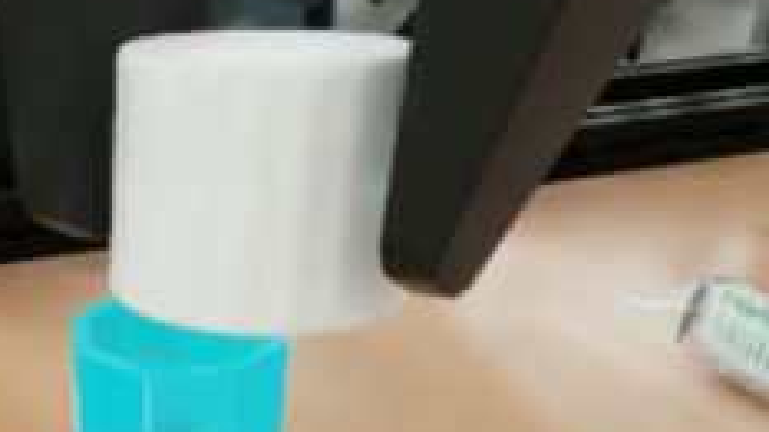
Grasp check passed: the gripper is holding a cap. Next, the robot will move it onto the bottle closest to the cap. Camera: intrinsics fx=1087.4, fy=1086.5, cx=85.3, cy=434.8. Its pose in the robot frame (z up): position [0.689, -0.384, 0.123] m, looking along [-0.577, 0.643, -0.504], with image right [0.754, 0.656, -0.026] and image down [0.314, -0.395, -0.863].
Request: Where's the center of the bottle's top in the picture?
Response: (176, 329)
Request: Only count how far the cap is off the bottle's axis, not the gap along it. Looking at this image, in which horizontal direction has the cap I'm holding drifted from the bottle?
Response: To the right.
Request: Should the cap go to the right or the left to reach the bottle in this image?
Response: The left
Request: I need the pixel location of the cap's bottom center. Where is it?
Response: (255, 287)
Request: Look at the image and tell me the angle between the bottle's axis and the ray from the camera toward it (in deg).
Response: 65 deg
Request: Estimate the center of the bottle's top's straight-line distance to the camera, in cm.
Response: 8.9 cm
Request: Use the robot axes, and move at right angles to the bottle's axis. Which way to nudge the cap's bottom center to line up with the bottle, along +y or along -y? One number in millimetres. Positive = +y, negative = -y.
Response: -3.6
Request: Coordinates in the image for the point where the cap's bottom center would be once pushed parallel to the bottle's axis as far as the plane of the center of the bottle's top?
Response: (253, 330)
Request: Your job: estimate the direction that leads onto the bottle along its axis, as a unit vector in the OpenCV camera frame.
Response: [0.03, 0.86, 0.50]
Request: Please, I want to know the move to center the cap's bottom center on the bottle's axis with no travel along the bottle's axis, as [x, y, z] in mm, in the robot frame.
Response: [-5.0, -3.6, 0.0]
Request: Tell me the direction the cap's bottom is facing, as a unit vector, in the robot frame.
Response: [0.05, -0.07, -1.00]
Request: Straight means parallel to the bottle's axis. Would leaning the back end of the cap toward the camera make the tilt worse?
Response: No
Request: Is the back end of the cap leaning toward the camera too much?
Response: No
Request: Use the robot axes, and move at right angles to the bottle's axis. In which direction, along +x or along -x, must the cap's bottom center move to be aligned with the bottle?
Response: -x
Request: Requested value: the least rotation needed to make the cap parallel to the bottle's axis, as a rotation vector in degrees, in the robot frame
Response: [4, 3, 0]
